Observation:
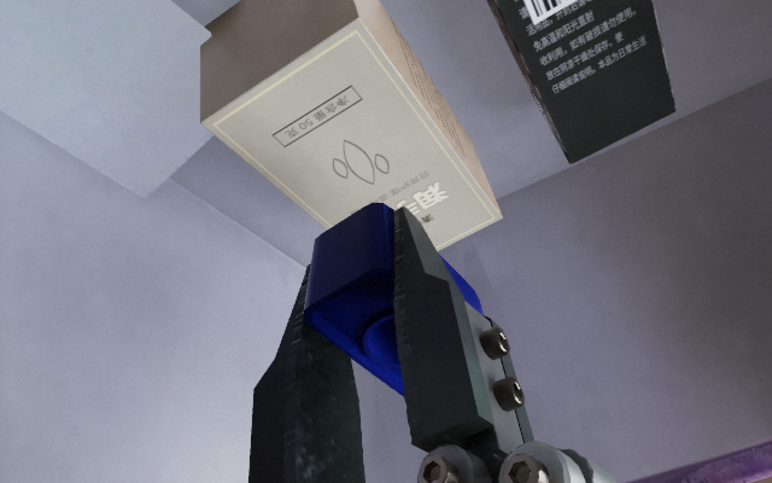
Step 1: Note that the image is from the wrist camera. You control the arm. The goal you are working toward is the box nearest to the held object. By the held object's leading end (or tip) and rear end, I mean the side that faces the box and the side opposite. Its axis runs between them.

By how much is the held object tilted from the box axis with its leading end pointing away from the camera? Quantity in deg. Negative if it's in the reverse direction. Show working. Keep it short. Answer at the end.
If it were straight, the held object would be seen about 55° from end-on
It's seen about 45° from end-on
Its rear end leans 55 - 45 = 10° nearer to the camera, so its leading end points further from the camera
=> 10
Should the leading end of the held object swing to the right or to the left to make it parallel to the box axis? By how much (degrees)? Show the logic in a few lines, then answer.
Leading end at (400, 270)
10 mm back along its center line: (402, 298)
If it were straight, that would be at (408, 302)
The difference has a component of 4.7 px to the left
At about 4.07 px/mm, that's 4.7 / 4.07 = 1.2 mm
Its rear end leans asin(1.2 / 10) = 7° that way, so its leading end points to the right
=> 7° left
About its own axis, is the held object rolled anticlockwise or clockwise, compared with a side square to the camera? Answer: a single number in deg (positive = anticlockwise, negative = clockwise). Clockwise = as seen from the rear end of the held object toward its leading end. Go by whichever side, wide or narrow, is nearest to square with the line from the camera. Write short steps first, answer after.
Across its leading end, its midline runs from (364, 290) to (437, 248)
Square to the camera, that would run from (355, 274) to (445, 266)
So it's rolled about 33° anticlockwise
=> 33
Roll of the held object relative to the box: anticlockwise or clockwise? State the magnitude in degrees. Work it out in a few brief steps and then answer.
Across its leading end, its midline runs from (364, 290) to (437, 248)
Matched to the box, that would run from (361, 287) to (440, 251)
So it's rolled about 6° anticlockwise
=> 6° anticlockwise
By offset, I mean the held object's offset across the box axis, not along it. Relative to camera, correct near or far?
Far
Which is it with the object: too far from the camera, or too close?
Too close to the camera, 4.3 mm.
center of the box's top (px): (374, 178)
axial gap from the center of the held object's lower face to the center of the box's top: 38.1 mm
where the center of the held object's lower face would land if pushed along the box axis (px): (374, 168)
